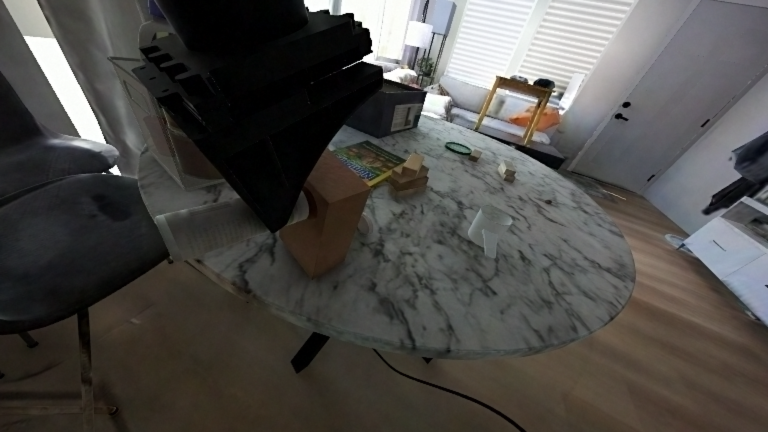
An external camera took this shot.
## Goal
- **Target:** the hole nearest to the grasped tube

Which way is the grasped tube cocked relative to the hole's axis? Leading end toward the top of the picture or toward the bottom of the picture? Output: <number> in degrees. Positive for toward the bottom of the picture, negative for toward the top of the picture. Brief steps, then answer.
Leading end at (299, 202)
50 mm back along its center line: (229, 222)
If it were straight, that would be at (229, 224)
The difference has a component of 2.4 px toward the top of the picture
At about 1.56 px/mm, that's 2.4 / 1.56 = 1.5 mm
Its rear end leans asin(1.5 / 50) = 2° that way, so its leading end points toward the bottom of the picture
Final answer: 2
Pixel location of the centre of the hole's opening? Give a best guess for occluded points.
(306, 203)
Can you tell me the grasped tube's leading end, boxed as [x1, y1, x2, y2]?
[290, 185, 308, 219]
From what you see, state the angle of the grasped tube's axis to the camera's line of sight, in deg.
65
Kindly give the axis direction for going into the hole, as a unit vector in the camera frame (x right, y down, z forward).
[0.66, -0.33, 0.67]
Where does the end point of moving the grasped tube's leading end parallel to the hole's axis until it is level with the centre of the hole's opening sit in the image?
(306, 200)
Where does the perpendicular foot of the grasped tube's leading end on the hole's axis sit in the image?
(299, 205)
